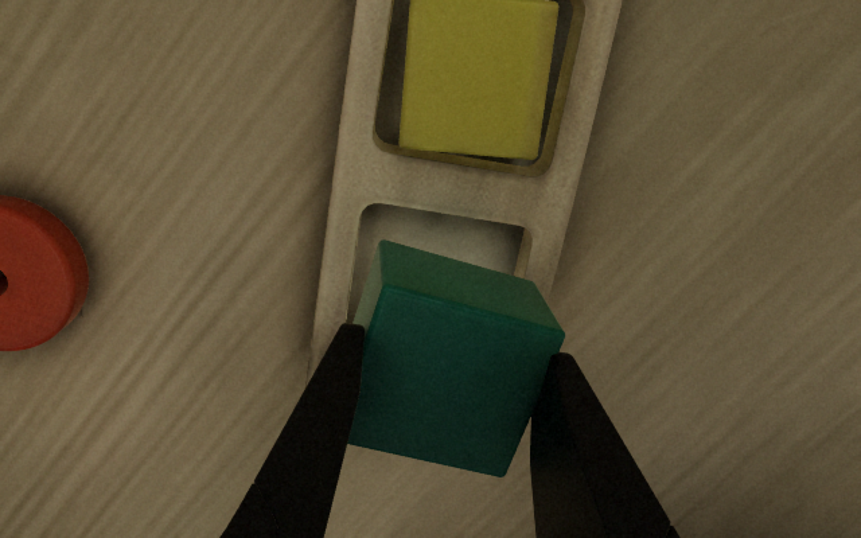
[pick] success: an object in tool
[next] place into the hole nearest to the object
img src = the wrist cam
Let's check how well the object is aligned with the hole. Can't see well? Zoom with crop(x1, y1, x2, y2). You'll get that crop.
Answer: crop(290, 110, 610, 430)
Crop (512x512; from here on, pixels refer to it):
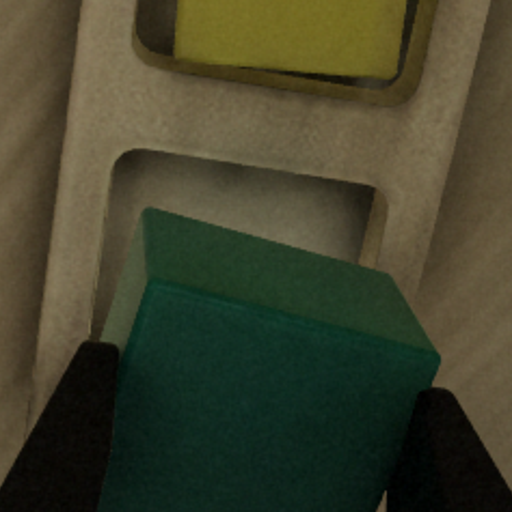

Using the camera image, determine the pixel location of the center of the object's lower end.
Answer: [231, 348]

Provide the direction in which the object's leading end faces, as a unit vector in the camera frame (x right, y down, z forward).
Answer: [-0.09, -0.36, 0.93]

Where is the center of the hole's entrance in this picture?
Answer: [231, 294]

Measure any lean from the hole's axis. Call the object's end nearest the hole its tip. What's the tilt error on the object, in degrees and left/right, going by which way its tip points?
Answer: 4° left

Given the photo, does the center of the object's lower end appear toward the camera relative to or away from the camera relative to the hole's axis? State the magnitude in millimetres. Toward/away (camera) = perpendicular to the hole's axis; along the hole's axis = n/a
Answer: 0 mm

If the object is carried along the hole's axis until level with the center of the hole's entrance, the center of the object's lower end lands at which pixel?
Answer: [227, 294]

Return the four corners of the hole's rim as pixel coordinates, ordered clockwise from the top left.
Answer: [114, 143], [394, 189], [337, 432], [77, 394]

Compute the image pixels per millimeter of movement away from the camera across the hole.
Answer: 6.4

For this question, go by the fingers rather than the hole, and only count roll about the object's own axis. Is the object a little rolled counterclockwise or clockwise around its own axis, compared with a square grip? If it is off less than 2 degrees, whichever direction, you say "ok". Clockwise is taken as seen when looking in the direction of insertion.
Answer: Clockwise

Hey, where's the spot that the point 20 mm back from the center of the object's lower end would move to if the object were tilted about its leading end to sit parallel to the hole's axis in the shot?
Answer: [237, 419]

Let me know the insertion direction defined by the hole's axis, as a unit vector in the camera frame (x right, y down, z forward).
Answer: [-0.03, -0.33, 0.94]

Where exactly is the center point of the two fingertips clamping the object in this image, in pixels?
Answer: [247, 387]

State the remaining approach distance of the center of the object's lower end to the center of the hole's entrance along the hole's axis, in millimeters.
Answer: 19 mm

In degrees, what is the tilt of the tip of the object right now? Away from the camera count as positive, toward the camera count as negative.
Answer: -2°

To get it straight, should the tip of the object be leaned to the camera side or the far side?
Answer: Lean it 2° to the far side.

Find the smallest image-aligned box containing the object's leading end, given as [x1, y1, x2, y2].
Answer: [72, 201, 394, 478]

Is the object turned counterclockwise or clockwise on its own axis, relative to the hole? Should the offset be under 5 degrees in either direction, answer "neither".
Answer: Clockwise

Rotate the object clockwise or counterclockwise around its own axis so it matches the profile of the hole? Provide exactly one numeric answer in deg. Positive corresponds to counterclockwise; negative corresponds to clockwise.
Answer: 8
